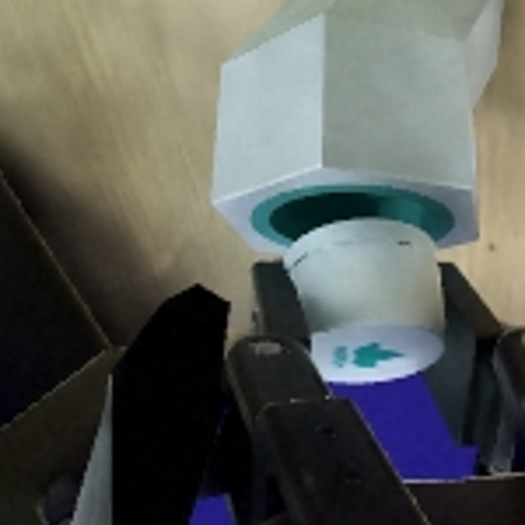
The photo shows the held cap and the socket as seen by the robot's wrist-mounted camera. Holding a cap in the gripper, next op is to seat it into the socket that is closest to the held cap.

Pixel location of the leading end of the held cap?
(360, 257)
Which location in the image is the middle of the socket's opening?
(352, 224)
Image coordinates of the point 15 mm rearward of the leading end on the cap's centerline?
(365, 328)
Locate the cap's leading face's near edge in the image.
(359, 217)
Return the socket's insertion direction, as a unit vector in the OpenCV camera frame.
[0.08, -0.92, 0.38]
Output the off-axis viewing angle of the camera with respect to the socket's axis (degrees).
70
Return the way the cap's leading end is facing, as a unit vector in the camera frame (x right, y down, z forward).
[0.02, -0.83, 0.55]
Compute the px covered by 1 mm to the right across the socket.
5.0
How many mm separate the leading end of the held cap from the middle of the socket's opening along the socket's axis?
8 mm
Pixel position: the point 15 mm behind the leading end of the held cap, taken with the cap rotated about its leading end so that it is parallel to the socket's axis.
(358, 332)
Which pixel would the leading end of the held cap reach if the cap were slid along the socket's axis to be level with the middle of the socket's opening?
(360, 219)
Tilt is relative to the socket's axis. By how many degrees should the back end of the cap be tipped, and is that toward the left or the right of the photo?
5°, toward the left.
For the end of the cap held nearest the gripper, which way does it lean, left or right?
right
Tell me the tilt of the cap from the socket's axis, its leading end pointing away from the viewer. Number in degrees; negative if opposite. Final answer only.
11
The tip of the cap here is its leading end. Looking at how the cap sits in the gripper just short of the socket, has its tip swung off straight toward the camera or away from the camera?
Its tip has swung 11° away from the camera.
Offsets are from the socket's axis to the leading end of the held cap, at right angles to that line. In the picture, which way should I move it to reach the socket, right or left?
left
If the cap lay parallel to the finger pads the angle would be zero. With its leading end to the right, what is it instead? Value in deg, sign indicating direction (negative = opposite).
1
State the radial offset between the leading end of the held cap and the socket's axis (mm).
3
